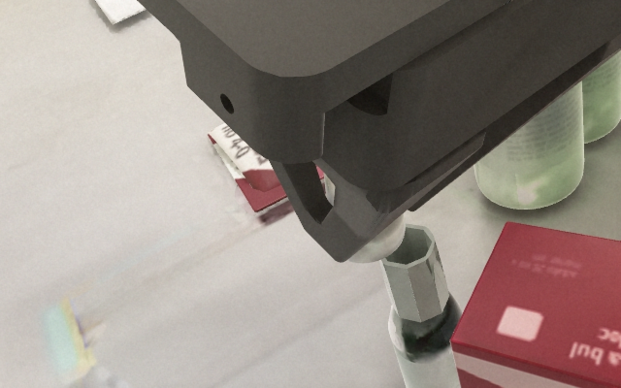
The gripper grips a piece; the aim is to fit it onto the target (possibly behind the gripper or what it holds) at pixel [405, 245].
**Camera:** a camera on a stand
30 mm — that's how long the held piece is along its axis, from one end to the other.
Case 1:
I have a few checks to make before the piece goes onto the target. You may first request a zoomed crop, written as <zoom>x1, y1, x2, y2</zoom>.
<zoom>250, 120, 460, 330</zoom>
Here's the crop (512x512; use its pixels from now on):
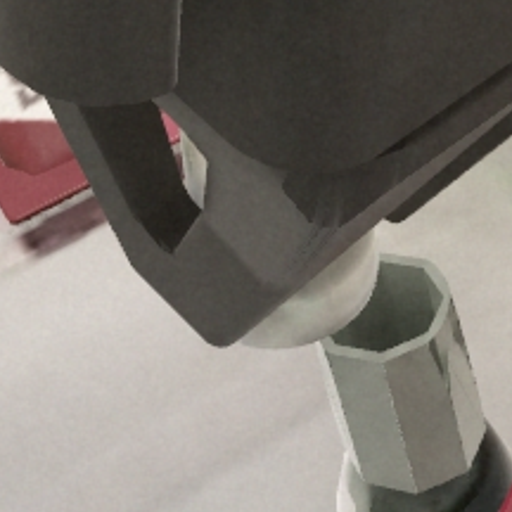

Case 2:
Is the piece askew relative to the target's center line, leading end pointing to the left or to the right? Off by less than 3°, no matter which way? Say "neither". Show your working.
Leading end at (284, 276)
10 mm back along its center line: (276, 206)
If it were straight, that would be at (263, 208)
The difference has a component of 12.4 px to the right
At about 9.73 px/mm, that's 12.4 / 9.73 = 1.3 mm
Its top leans asin(1.3 / 10) = 7° that way, so its leading end points to the left
=> left

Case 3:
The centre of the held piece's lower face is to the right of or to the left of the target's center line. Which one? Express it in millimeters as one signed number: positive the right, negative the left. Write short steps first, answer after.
Leading end at (284, 276), target at (379, 305)
Gap along the axis ≈ 14.1 mm
Pushed straight on, it lands at (311, 365)
Its miss has a component of 81.5 px to the left
Scale that way ≈ 8.89 px/mm
Offset = 81.5 / 8.89 = 9.2 mm
=> -9.2

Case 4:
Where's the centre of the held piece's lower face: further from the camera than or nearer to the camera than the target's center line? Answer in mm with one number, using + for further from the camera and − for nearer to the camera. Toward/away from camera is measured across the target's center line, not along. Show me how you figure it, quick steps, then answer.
Leading end at (284, 276), target at (379, 305)
Gap along the axis ≈ 14.1 mm
Pushed straight on, it lands at (311, 365)
Its miss has a component of 39.3 px nearer to the camera
Scale that way ≈ 6.35 px/mm
Offset = 39.3 / 6.35 = 6.2 mm
=> -6.2
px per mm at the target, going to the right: 8.8
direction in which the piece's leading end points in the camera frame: [0.14, 0.76, 0.64]
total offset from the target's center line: 11.1 mm
